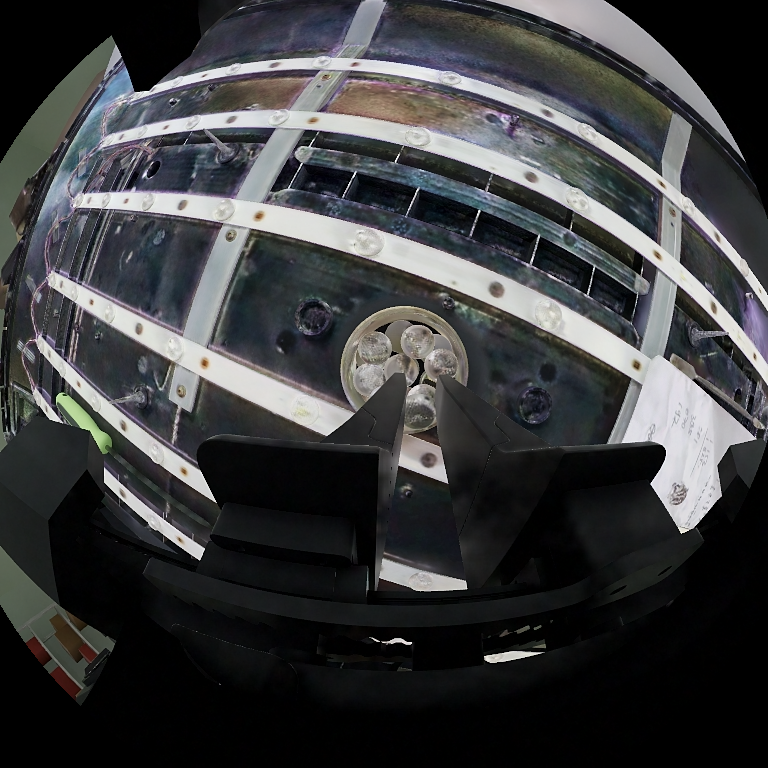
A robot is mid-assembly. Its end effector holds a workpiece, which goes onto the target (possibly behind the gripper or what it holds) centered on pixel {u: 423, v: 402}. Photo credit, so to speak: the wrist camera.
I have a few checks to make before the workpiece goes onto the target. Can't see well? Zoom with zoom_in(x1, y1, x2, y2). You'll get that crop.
zoom_in(380, 360, 480, 460)
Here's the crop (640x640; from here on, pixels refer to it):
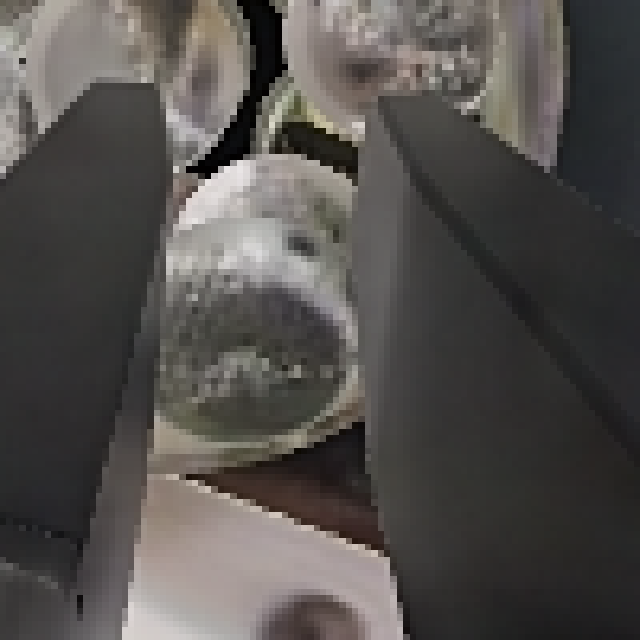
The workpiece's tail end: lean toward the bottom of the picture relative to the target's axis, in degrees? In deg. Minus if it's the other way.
+20
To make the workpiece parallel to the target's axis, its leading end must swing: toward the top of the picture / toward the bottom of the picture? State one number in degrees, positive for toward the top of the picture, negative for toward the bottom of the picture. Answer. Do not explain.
-20
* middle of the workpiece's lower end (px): (240, 325)
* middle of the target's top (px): (278, 269)
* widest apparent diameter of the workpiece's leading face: 256 px
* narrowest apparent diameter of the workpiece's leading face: 220 px
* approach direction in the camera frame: [0.10, -0.09, 0.99]
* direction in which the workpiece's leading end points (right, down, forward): [0.04, -0.42, 0.91]
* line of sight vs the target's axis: 9°
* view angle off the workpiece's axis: 30°
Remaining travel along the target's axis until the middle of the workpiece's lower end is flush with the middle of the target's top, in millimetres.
Hard to tell when looking along the axis: probably 13 to 27 mm. A side view would settle it.
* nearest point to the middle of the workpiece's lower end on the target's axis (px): (288, 316)
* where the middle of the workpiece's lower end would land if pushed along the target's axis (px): (237, 277)
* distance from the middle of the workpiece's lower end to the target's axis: 3.0 mm
